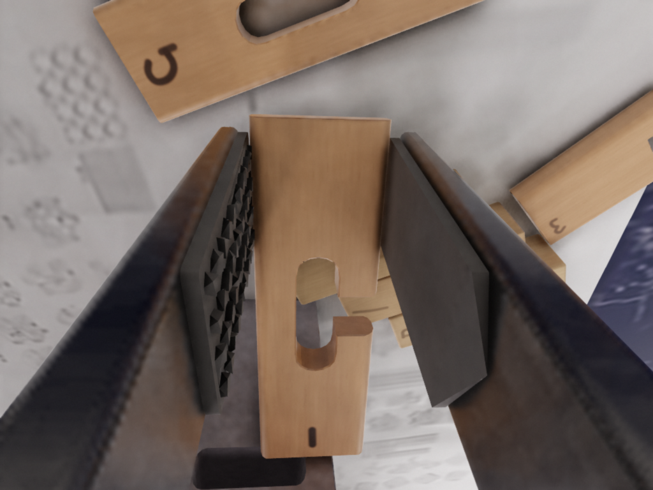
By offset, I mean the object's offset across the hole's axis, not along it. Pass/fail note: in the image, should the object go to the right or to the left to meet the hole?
To the left
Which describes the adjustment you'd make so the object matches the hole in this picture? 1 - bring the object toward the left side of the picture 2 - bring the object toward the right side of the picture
1
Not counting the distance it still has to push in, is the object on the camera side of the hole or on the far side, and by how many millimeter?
On the far side, 7 mm.
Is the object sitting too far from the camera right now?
Yes
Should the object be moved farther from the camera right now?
No
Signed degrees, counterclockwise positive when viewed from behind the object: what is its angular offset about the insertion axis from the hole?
-2
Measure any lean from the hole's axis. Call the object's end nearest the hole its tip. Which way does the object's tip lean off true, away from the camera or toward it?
Toward
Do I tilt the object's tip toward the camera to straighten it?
No.
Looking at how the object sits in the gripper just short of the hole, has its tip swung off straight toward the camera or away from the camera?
Its tip has swung 15° toward the camera.
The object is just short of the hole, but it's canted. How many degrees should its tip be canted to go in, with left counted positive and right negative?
+7°
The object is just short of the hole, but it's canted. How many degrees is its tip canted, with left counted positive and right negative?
-7°
